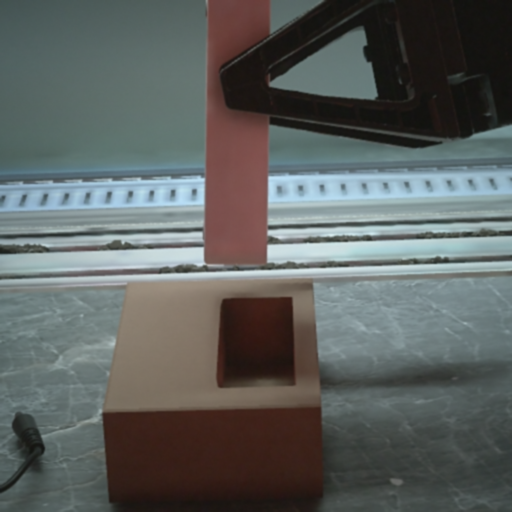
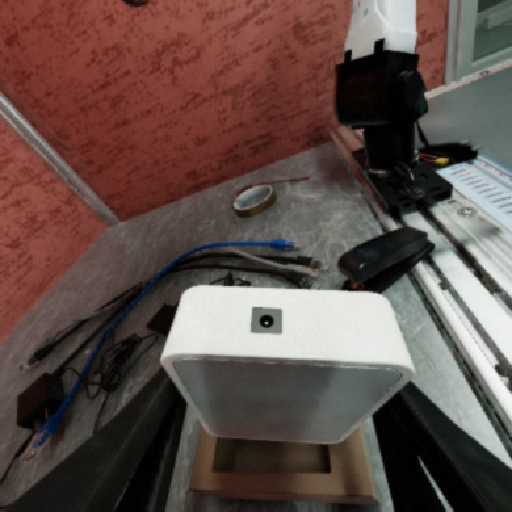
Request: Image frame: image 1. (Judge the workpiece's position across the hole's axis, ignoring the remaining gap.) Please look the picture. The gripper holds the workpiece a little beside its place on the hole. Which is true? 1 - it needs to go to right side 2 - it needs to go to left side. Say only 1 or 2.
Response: 1
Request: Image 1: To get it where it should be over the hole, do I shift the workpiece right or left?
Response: right
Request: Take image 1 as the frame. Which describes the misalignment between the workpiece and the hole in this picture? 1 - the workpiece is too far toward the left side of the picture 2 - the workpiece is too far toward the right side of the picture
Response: 1
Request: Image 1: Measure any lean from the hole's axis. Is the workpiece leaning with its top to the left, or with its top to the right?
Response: Top to the right
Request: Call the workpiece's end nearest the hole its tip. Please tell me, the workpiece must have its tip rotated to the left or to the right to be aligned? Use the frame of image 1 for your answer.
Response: To the right.
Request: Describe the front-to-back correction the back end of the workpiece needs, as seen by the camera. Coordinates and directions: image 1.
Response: Leaning toward the camera
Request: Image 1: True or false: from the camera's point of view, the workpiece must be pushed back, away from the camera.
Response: False
